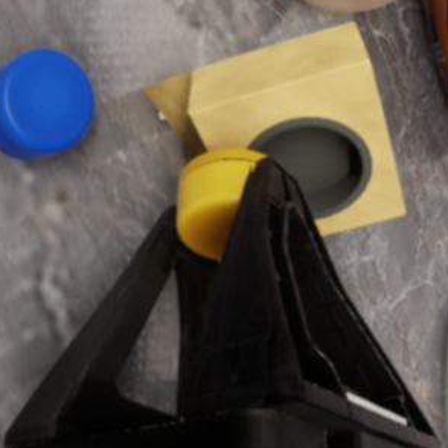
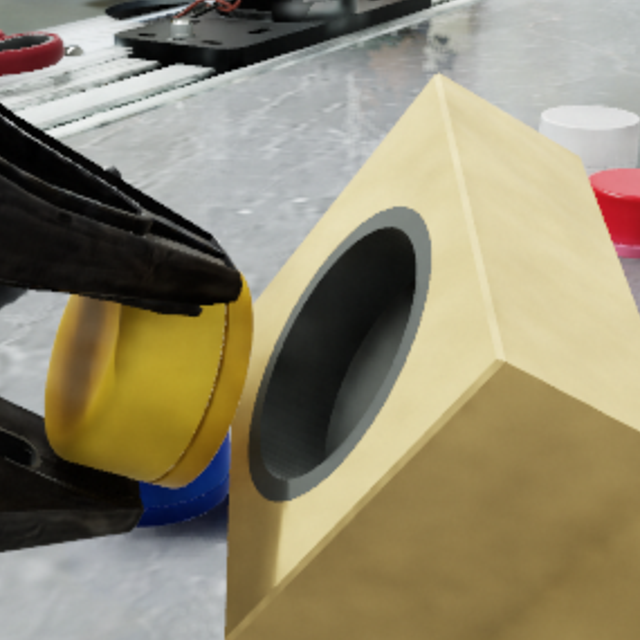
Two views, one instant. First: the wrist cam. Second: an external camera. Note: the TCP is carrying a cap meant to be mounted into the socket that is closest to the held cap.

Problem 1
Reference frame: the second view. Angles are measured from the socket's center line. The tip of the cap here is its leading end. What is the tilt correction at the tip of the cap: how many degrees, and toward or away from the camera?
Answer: 5.3° toward the camera

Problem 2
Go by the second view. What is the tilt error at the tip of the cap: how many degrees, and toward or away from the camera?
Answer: 5.3° away from the camera

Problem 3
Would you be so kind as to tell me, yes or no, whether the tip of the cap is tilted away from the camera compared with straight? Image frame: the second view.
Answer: Yes

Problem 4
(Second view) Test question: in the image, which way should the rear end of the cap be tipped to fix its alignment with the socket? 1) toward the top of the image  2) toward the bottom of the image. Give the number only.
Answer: 1

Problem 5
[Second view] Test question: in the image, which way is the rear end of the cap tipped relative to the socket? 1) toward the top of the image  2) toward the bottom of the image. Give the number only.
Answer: 2

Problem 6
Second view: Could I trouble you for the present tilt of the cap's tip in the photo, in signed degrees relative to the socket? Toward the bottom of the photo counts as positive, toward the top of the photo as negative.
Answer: -9.0°

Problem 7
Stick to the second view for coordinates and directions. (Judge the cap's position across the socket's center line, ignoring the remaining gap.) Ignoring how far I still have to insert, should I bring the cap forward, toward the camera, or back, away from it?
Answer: I should bring it forward.

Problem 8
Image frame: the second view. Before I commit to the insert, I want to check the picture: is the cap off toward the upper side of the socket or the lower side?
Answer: It's off toward the lower side in the picture.

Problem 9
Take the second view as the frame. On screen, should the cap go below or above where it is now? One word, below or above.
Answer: above
